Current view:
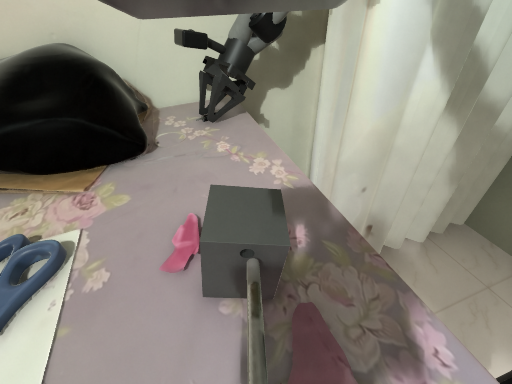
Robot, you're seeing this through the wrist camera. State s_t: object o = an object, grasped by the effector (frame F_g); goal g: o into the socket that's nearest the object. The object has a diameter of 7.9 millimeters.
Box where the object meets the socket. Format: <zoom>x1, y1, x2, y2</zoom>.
<zoom>210, 220, 310, 320</zoom>
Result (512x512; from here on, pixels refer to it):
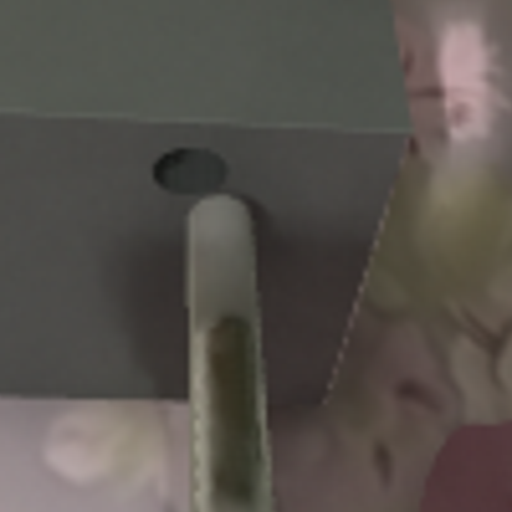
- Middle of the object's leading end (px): (219, 219)
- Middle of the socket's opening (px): (190, 172)
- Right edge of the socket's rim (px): (228, 171)
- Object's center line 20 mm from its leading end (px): (224, 344)
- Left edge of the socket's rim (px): (152, 172)
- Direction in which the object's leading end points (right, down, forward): [-0.04, -0.43, 0.90]
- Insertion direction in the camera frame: [-0.03, -0.63, 0.77]
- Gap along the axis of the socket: 5 mm
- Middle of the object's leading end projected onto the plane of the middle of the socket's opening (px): (218, 185)
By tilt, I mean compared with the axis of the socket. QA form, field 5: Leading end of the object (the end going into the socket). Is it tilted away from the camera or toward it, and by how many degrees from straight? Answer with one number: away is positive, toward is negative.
14°
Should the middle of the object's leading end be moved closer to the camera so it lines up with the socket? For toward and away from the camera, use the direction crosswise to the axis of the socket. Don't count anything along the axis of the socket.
Yes
